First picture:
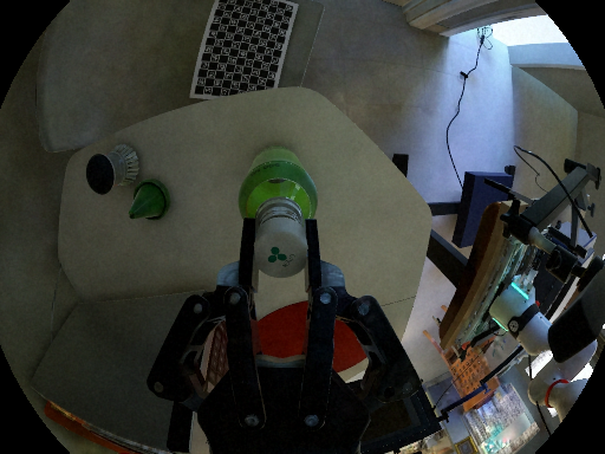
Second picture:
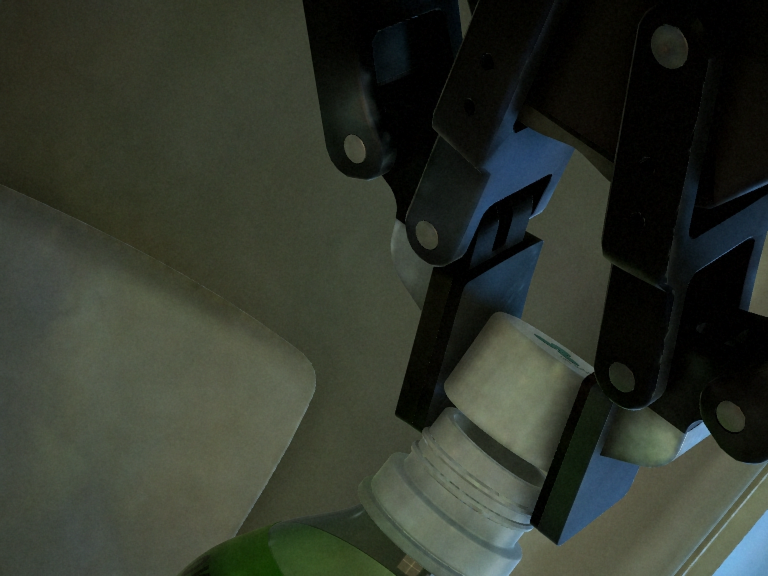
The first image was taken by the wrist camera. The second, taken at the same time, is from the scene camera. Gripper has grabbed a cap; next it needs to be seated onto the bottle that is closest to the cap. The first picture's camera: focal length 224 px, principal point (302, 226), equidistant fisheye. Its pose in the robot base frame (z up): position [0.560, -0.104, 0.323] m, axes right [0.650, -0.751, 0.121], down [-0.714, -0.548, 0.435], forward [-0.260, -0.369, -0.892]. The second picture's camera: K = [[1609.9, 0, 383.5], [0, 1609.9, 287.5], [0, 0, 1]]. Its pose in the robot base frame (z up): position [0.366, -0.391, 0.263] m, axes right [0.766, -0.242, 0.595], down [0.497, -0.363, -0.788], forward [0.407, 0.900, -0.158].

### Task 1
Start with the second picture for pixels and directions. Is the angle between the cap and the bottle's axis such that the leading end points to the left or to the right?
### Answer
right
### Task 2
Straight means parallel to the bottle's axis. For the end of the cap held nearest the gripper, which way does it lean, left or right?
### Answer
left
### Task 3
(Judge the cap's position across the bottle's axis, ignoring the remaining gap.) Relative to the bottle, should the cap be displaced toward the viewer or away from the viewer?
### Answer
Away from the viewer
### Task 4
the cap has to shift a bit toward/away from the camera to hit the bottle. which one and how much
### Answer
away, 2 mm
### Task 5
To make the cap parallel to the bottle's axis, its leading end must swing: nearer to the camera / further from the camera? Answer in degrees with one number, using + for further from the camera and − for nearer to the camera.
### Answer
+1
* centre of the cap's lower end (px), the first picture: (281, 240)
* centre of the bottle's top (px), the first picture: (280, 233)
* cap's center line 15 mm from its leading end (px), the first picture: (280, 254)
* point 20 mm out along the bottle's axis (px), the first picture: (281, 252)
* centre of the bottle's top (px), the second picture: (500, 449)
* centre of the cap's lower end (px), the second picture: (510, 435)
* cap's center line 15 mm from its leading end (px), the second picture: (558, 366)
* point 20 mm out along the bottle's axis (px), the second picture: (568, 363)
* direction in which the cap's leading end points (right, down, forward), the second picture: [-0.56, 0.82, 0.13]
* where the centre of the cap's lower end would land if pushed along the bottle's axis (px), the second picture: (497, 450)
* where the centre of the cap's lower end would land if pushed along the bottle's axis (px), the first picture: (281, 237)
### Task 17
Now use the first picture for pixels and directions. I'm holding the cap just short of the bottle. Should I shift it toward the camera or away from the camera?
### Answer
I should shift it toward the camera.
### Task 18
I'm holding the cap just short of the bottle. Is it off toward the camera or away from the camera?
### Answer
It's off away from the camera.
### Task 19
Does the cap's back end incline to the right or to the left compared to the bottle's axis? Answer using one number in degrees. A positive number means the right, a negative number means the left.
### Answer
-3
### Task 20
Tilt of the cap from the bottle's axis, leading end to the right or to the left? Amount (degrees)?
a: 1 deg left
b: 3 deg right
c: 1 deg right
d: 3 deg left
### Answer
b
